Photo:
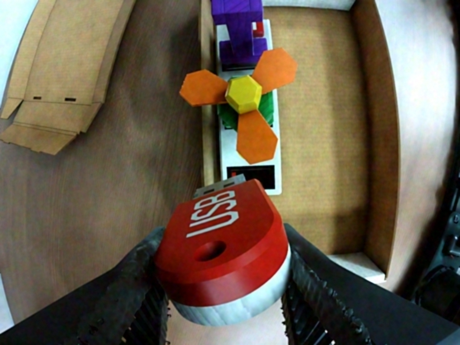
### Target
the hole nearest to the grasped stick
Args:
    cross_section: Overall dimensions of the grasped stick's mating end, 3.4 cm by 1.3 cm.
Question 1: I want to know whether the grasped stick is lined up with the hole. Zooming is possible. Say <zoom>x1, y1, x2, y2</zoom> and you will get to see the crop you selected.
<zoom>80, 80, 340, 340</zoom>
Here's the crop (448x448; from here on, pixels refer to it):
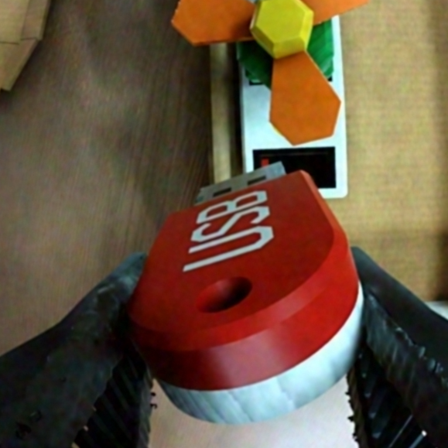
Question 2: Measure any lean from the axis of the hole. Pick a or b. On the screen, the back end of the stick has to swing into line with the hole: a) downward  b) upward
b
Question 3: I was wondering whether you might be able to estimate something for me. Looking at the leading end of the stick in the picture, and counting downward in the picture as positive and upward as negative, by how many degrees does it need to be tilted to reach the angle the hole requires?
+7.5°
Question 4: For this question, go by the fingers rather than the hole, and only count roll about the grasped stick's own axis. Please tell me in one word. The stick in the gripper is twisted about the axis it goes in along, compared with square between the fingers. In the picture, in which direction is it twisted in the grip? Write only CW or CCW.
CCW
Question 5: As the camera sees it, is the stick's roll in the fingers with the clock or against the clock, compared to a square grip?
against the clock
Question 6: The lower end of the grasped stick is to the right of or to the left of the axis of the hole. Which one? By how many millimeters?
18 mm left
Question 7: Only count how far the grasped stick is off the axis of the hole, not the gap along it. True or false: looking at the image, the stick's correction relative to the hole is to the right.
True
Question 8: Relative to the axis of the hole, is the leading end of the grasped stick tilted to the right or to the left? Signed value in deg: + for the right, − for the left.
-8.4
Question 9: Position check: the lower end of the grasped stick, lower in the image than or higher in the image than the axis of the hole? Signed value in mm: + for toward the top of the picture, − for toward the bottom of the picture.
-3
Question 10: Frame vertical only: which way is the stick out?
Toward the bottom
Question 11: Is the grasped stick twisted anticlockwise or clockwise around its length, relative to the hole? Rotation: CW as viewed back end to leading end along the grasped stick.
Anticlockwise
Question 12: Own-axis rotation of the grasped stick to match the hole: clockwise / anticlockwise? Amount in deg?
16.4° clockwise
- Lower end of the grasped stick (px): [245, 188]
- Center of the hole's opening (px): [294, 168]
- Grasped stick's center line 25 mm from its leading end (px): [245, 209]
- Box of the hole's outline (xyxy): [256, 149, 332, 187]
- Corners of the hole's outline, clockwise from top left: [256, 152], [331, 149], [332, 184], [257, 187]
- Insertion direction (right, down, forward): [0.12, -0.08, 0.99]
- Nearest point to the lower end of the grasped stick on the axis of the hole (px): [291, 181]
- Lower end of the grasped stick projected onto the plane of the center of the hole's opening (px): [259, 174]
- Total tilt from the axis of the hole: 11.3°
